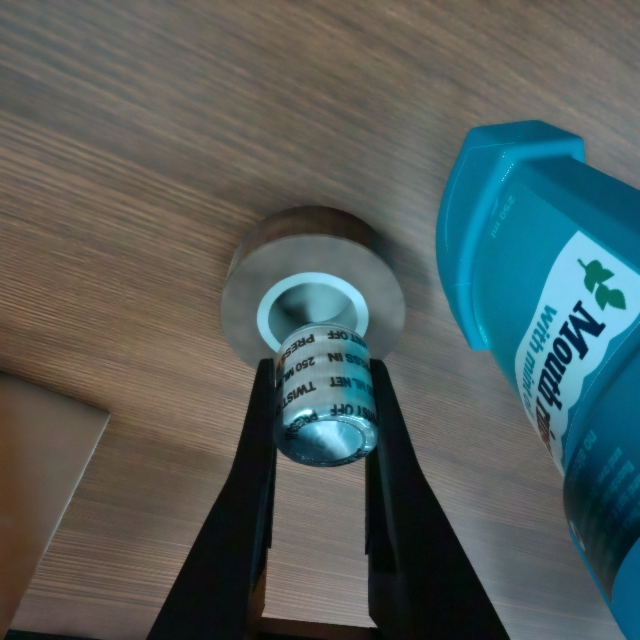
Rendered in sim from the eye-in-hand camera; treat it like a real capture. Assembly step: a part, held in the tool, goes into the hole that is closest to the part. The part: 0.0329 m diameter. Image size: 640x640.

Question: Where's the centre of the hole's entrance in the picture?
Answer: (312, 321)

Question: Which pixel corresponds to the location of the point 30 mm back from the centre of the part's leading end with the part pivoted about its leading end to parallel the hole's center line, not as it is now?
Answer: (325, 418)

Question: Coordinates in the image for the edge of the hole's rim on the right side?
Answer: (357, 320)

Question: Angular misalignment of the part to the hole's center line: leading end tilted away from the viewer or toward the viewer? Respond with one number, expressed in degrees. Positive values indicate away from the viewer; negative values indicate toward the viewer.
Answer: -5

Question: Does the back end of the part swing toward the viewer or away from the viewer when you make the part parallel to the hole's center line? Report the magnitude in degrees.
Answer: toward, 5 deg

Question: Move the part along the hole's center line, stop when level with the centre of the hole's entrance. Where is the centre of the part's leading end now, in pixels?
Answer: (322, 330)

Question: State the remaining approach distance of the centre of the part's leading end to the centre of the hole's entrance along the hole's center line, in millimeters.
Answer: 13 mm

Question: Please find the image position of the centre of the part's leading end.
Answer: (323, 352)

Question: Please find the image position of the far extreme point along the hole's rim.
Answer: (314, 355)

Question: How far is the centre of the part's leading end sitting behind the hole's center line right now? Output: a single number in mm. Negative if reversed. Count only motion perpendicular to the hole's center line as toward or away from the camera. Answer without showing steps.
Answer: +4

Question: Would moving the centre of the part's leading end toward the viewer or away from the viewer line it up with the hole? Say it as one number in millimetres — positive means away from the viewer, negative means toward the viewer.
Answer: -4

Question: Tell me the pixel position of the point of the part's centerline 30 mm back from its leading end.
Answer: (325, 423)

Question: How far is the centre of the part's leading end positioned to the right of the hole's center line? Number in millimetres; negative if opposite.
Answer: +4

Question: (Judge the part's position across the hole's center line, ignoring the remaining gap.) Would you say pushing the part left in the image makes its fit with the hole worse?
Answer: No
